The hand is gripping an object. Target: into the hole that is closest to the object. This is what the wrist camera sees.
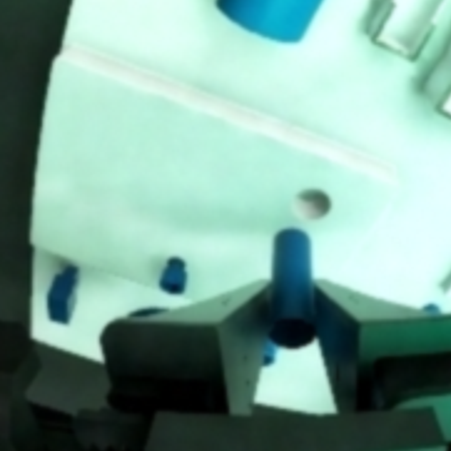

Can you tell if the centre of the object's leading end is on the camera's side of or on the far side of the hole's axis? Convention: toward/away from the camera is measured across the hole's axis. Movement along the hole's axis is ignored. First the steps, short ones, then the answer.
Leading end at [291, 242], hole at [311, 205]
Gap along the axis ≈ 17.1 mm
Pushed straight in, it lands at [291, 216]
Its miss has a component of 10.2 px away from the camera
Scale that way ≈ 1.82 px/mm
Offset = 10.2 / 1.82 = 5.6 mm
=> far side

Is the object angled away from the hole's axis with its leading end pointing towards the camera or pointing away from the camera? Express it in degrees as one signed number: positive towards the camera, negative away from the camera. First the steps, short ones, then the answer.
If it were straight, the object would be seen about 42° from end-on
It's seen about 38° from end-on
Its back end leans 42 - 38 = 4° towards the camera, so its leading end points away from the camera
=> -4

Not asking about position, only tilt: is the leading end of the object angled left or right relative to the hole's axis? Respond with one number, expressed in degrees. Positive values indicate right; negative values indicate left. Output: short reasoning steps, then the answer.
Leading end at [291, 242]
30 mm back along its center line: [291, 294]
If it were straight, that would be at [292, 298]
The difference has a component of 0.5 px left
At about 2.8 px/mm, that's 0.5 / 2.8 = 0.2 mm
Its back end leans asin(0.2 / 30) = 0° that way
=> 0
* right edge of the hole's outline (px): [330, 204]
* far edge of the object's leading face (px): [292, 257]
